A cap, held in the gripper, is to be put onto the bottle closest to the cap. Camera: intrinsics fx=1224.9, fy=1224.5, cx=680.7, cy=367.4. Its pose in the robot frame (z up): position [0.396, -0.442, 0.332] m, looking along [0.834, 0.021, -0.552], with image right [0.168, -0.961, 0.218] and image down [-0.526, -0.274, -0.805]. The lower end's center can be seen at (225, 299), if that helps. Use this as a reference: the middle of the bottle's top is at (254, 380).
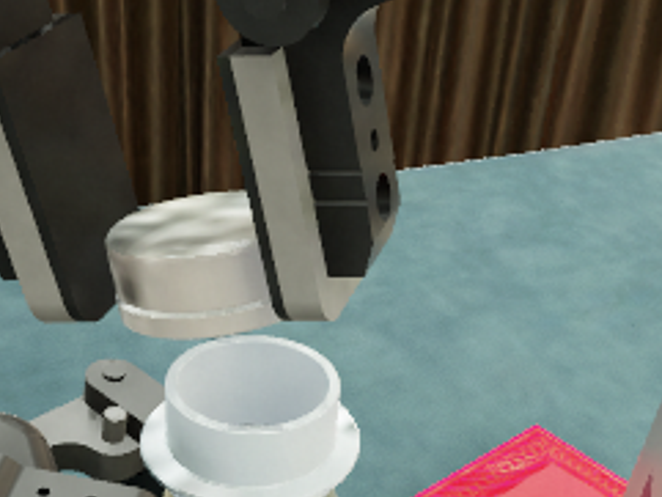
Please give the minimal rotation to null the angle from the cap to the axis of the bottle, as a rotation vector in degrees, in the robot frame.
[16, -6, 0]
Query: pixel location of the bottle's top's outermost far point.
(254, 332)
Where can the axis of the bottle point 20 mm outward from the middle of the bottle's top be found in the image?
(258, 267)
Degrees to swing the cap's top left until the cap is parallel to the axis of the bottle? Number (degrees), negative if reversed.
-12
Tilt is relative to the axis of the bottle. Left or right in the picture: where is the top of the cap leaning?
Left
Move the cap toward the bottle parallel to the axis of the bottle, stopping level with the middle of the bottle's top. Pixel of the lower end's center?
(224, 369)
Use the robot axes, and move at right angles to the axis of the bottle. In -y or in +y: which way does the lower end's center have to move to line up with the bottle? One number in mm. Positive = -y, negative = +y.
5
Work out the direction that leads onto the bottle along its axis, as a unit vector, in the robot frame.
[0.00, 0.00, -1.00]
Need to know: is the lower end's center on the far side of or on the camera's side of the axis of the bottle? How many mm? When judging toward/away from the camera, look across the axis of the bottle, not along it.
Far side, 2 mm
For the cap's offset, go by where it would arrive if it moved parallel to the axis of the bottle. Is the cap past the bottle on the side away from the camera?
Yes
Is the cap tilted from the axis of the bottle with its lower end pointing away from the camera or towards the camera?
Towards
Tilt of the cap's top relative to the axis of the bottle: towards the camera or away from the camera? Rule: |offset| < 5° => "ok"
Away
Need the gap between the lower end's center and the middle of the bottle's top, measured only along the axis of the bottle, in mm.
13 mm
